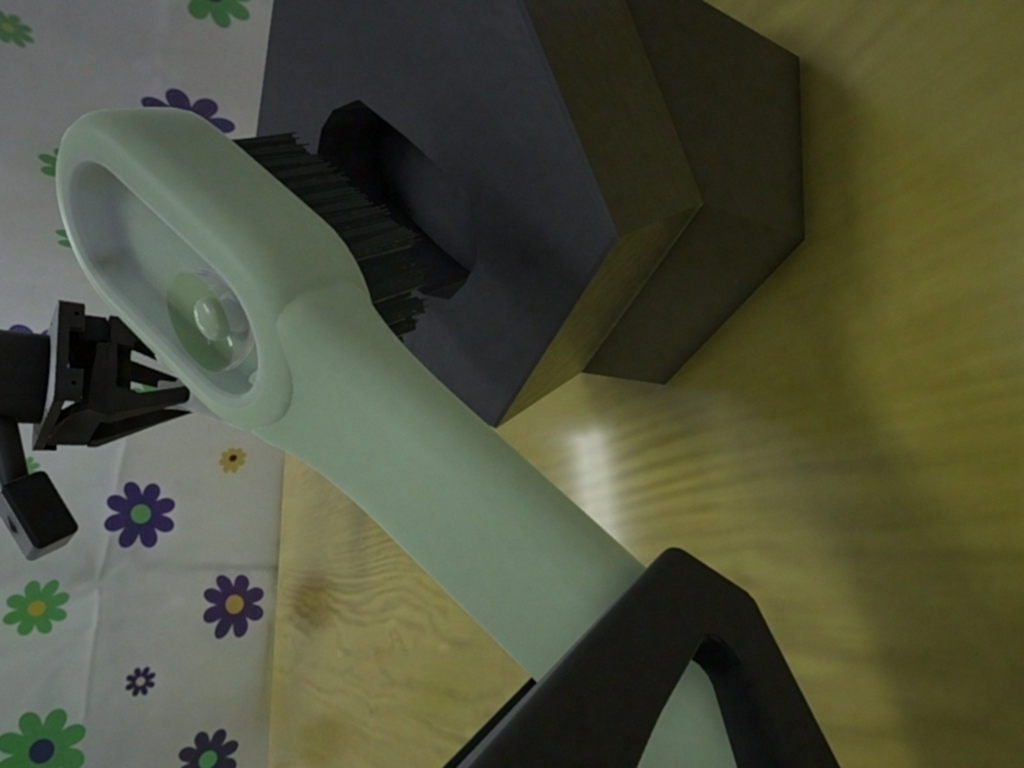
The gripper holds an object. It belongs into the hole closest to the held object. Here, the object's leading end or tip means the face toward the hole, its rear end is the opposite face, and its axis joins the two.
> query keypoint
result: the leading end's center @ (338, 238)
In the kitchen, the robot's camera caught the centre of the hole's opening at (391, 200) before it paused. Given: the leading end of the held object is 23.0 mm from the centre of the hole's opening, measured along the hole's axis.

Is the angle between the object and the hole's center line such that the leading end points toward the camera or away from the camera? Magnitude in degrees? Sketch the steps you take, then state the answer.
If it were straight, the object would be seen about 54° from end-on
It's seen about 49° from end-on
Its rear end leans 54 - 49 = 5° toward the camera, so its leading end points away from the camera
Answer: away, 5°
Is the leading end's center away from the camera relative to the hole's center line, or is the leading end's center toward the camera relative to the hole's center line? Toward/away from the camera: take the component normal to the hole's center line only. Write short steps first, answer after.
Leading end at (338, 238), hole at (391, 200)
Gap along the axis ≈ 23.0 mm
Pushed straight in, it lands at (414, 219)
Its miss has a component of 17.0 px toward the camera
Scale that way ≈ 2.7 px/mm
Offset = 17.0 / 2.7 = 6.3 mm
Answer: toward
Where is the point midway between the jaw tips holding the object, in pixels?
(647, 623)
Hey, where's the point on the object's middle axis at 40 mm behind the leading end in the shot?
(162, 281)
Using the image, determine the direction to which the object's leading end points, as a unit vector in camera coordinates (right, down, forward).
[0.54, -0.36, 0.76]
